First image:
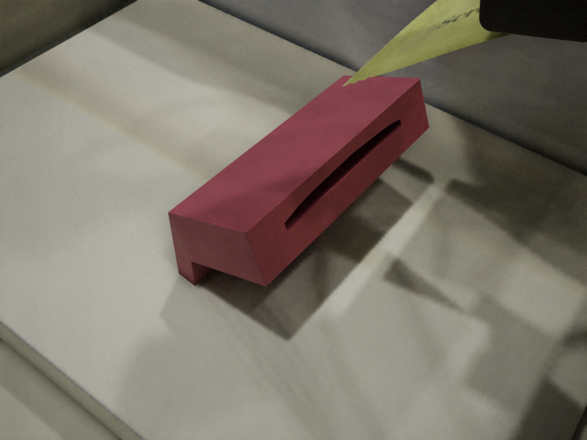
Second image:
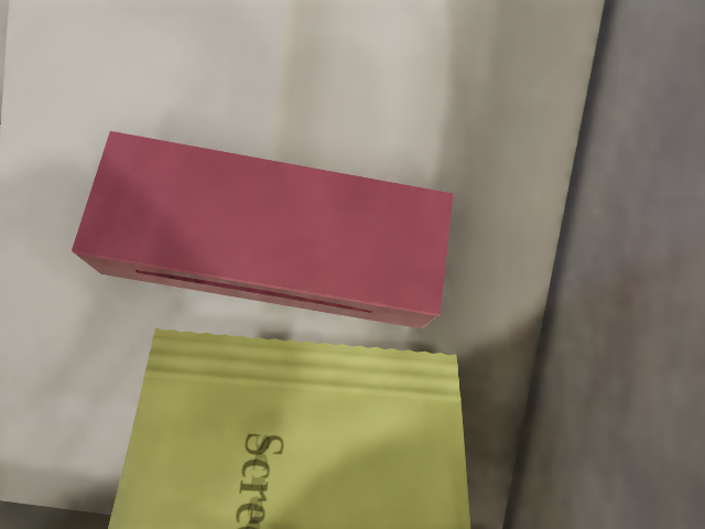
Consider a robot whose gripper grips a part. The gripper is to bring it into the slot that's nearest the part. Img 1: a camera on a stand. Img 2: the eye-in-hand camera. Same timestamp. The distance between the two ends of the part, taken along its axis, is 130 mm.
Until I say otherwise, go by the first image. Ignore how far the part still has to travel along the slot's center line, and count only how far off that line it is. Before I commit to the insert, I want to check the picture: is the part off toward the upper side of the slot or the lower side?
It's off toward the upper side in the picture.
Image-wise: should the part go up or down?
Down
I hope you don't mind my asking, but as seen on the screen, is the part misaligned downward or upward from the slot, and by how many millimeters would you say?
Upward, 38.2 mm
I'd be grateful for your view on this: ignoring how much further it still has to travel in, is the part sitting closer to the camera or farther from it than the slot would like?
closer
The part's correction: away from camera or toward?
Away from the camera.
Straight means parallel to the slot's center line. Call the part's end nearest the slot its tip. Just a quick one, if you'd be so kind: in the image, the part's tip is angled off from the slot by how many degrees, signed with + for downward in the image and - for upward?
+13°
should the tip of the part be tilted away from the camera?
no
